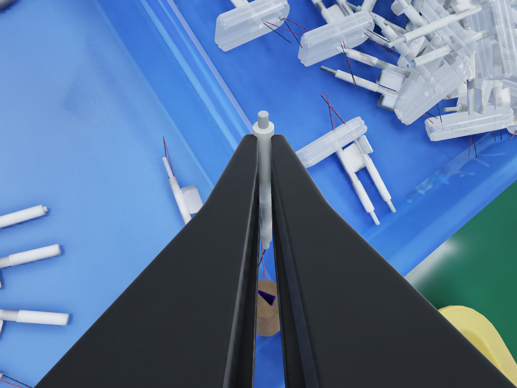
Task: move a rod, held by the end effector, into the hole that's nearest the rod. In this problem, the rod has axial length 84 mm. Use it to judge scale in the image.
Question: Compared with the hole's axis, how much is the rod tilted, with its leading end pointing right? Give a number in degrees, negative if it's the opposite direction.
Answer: -0.2

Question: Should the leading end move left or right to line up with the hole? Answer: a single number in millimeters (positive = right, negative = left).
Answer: 1.6

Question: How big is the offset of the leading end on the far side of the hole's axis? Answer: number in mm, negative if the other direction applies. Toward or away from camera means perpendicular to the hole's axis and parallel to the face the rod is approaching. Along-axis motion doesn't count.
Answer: 8.3

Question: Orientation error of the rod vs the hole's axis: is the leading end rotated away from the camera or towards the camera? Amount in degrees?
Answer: away, 0.9°
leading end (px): (260, 275)
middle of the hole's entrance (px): (265, 297)
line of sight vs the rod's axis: 26.6°
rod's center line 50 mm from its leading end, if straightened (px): (255, 197)
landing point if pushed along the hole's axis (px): (260, 278)
